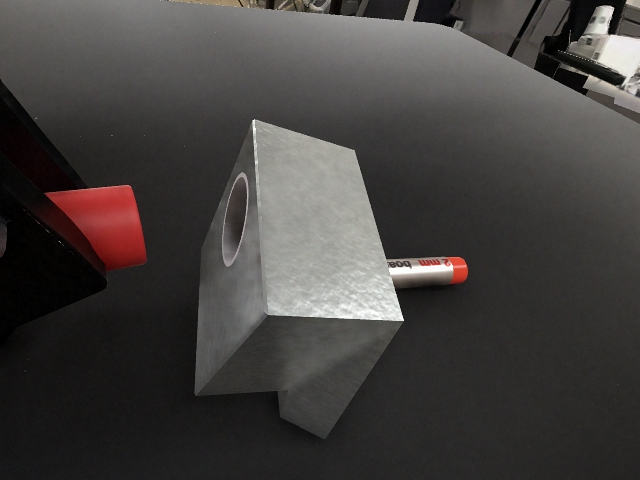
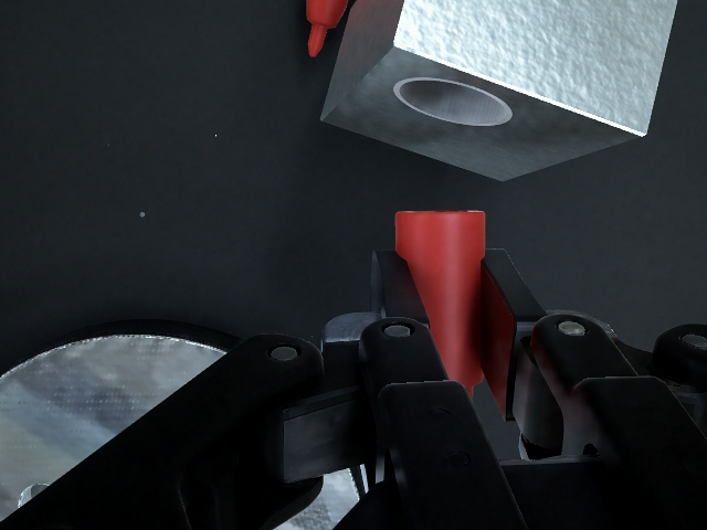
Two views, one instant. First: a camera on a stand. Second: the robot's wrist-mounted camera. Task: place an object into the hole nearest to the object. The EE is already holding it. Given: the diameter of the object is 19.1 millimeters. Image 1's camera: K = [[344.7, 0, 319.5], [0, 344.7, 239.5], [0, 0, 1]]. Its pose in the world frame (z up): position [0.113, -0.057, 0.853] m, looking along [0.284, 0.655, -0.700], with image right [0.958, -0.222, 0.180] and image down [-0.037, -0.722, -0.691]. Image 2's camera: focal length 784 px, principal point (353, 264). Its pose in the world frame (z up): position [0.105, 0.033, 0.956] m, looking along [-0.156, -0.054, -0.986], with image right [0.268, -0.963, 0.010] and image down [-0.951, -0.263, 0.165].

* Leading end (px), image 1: (138, 224)
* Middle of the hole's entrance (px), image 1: (233, 219)
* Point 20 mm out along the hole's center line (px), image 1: (152, 205)
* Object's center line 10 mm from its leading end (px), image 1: (89, 232)
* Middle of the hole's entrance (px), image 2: (452, 103)
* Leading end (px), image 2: (439, 211)
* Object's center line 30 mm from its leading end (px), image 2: (440, 349)
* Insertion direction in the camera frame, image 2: [0.26, -0.96, 0.10]
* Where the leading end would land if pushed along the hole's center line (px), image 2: (465, 112)
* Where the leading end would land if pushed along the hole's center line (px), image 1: (231, 238)
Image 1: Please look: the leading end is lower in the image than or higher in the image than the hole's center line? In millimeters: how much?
Lower, 5.1 mm
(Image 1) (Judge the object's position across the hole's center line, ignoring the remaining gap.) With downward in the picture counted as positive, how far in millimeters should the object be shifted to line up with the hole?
-5.1 mm
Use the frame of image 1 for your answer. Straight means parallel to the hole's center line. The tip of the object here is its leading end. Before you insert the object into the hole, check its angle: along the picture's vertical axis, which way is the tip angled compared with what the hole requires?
Up
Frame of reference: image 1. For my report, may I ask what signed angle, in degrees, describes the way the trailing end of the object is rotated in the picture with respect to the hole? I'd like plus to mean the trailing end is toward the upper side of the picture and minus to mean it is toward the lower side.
-18°
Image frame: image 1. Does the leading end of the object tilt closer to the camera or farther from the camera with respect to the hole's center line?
Farther
